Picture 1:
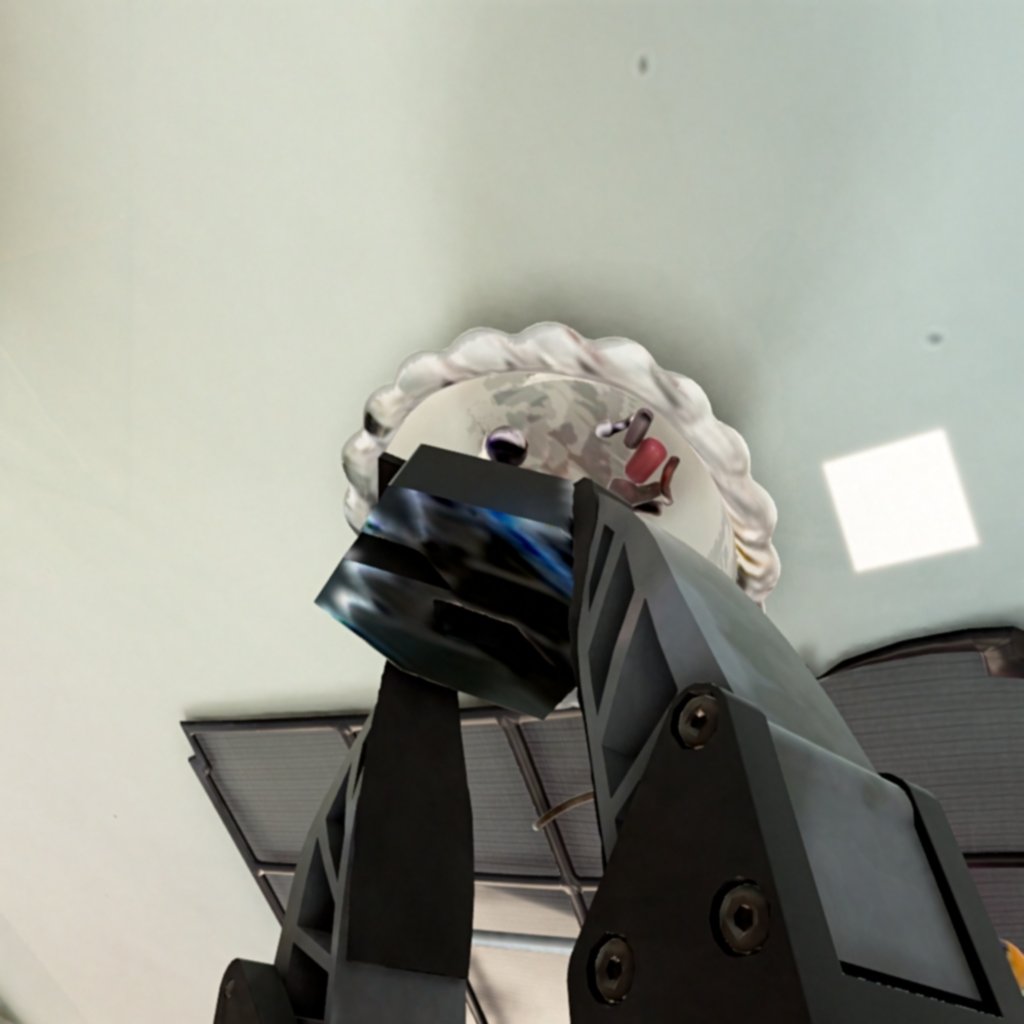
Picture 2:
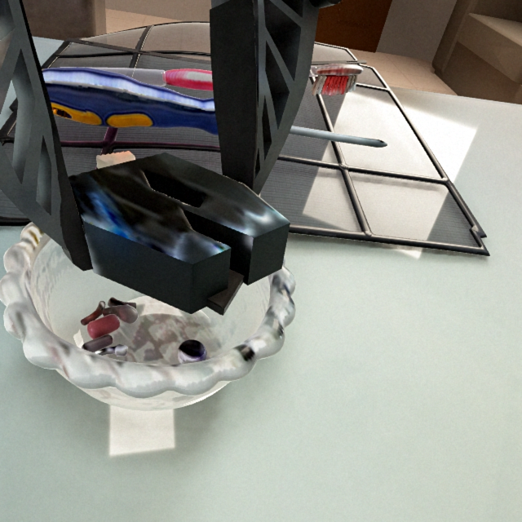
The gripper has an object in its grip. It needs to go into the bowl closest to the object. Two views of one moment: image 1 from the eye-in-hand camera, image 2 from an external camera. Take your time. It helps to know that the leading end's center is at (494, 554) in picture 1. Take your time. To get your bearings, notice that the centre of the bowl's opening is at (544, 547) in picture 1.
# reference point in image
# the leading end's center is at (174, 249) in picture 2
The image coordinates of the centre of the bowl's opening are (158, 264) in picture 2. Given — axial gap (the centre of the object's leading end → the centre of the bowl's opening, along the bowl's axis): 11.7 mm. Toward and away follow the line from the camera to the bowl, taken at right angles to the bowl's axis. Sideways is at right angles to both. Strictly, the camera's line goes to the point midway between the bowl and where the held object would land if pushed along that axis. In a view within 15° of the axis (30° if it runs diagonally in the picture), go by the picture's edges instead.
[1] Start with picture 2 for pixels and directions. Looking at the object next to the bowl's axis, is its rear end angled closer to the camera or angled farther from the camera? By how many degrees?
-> farther, 1.2°

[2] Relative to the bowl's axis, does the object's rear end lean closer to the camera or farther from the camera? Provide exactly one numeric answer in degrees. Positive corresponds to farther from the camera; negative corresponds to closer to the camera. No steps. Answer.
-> 1.2

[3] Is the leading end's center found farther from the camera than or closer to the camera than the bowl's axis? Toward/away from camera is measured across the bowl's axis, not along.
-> closer
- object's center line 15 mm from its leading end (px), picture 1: (470, 600)
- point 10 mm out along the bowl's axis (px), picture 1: (530, 574)
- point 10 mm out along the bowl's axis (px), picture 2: (159, 239)
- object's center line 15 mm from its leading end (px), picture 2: (177, 206)
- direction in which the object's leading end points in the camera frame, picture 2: [-0.16, 0.76, 0.63]
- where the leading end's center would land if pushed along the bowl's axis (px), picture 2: (172, 278)
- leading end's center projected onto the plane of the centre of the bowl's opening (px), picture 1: (511, 524)

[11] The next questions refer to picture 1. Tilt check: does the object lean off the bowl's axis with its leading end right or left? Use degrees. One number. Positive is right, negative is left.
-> -1.2
